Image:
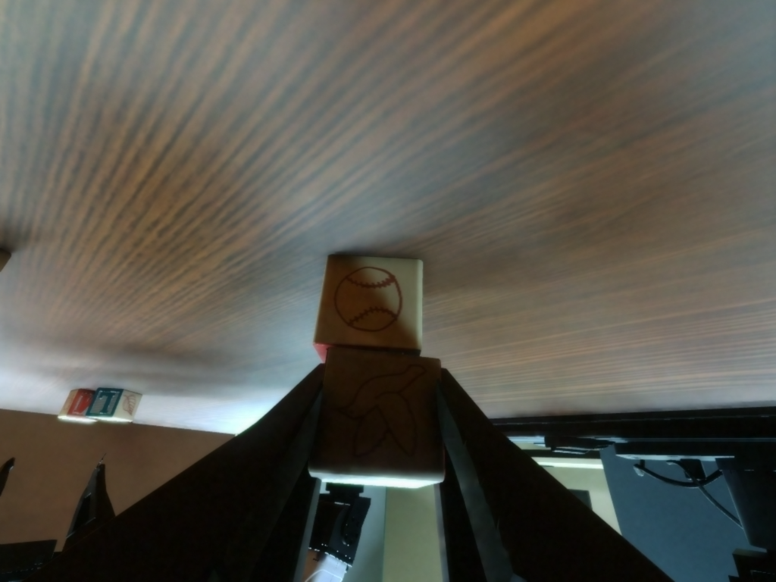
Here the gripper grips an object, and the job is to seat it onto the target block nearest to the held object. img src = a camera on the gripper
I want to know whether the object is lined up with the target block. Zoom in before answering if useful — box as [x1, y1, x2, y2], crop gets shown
[230, 290, 510, 570]
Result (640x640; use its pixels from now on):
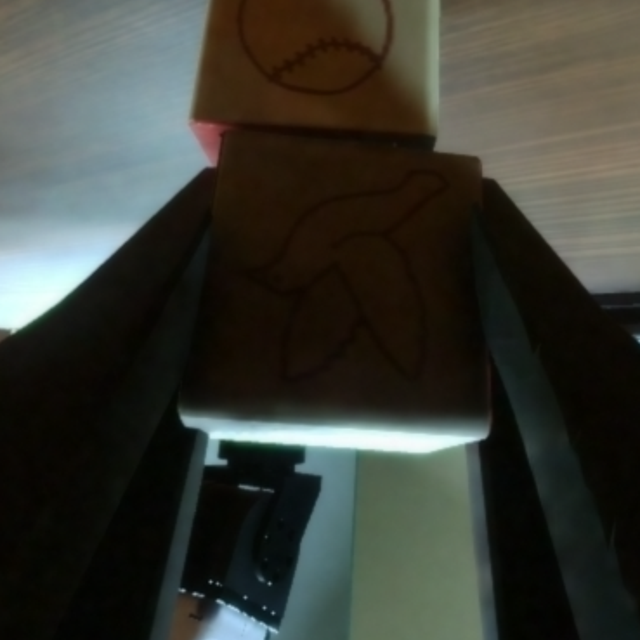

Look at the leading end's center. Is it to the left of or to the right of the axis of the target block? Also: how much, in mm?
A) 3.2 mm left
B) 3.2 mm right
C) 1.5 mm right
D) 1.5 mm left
B

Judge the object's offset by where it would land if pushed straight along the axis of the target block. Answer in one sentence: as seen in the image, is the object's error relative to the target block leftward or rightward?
Its error is rightward.

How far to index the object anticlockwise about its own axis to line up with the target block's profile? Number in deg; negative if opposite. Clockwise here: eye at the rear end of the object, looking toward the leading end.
8

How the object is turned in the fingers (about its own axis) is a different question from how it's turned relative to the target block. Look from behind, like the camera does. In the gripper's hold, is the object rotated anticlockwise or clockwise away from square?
It's rotated clockwise by 7 degrees.

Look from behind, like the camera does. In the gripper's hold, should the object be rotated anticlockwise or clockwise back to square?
It should be rotated anticlockwise by 7 degrees.

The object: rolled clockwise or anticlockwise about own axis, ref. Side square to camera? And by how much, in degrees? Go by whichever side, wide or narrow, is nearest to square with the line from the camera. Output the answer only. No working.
6 degrees clockwise

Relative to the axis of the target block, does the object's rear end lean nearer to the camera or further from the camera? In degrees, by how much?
6 degrees nearer

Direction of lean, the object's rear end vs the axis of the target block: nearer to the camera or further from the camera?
nearer
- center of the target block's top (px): (316, 164)
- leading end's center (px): (339, 181)
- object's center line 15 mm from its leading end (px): (330, 300)
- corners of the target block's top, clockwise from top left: (182, 122), (440, 136), (420, 197), (221, 185)
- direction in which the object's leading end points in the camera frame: [0.05, -0.83, 0.55]
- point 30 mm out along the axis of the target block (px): (294, 419)
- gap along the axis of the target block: 2.1 mm
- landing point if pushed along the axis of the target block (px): (340, 165)
